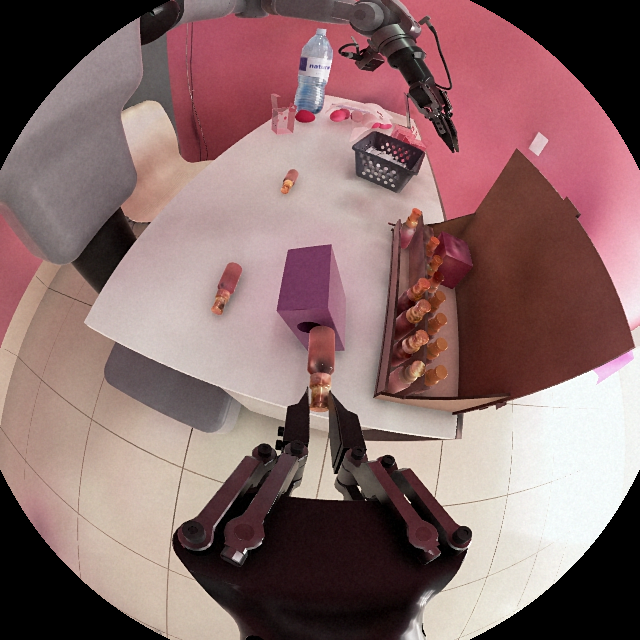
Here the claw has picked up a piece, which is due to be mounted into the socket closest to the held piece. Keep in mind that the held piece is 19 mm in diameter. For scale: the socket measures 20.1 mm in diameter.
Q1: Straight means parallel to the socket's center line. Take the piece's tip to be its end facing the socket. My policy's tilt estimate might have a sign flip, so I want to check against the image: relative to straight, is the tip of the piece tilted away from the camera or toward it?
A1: The tip is tilted away from the camera.
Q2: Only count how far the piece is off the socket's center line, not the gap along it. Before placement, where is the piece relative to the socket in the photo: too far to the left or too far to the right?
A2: It's too far to the right.
